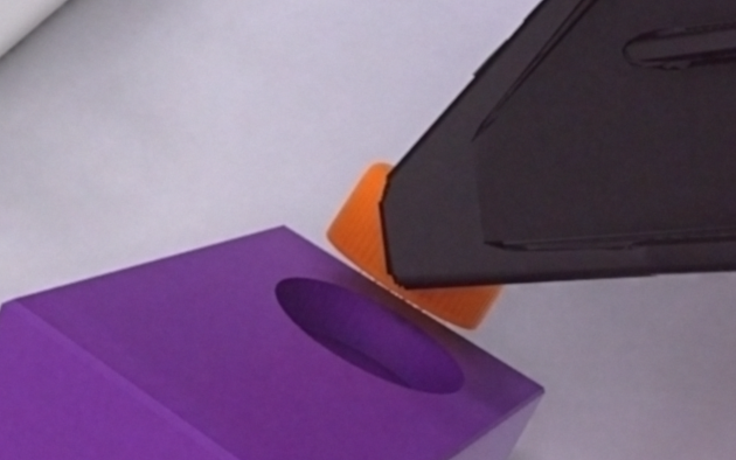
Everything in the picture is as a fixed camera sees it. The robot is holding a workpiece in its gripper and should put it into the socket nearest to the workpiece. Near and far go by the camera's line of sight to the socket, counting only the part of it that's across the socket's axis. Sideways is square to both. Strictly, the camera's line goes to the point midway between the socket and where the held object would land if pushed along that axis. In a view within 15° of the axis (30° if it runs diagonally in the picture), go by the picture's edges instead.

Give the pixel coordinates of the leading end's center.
(400, 280)
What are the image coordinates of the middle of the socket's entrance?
(369, 333)
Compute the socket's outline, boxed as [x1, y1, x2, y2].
[274, 277, 463, 394]
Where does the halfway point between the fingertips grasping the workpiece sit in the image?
(392, 167)
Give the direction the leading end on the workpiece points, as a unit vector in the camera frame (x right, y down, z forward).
[-0.50, 0.85, 0.16]
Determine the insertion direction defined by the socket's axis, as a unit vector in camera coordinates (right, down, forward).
[-0.38, 0.88, 0.28]
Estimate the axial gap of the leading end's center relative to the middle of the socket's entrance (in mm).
4.1 mm
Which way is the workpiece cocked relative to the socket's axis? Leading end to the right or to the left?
left
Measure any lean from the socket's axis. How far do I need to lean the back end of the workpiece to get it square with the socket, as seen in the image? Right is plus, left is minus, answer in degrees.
-5°
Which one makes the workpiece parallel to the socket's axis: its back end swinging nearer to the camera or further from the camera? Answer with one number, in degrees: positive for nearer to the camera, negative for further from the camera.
8
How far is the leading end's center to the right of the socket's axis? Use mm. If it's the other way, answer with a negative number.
0.4
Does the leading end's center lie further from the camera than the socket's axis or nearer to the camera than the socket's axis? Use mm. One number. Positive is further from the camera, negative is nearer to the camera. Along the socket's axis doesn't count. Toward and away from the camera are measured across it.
10.6
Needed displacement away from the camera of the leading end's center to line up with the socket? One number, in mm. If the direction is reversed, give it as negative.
-10.6
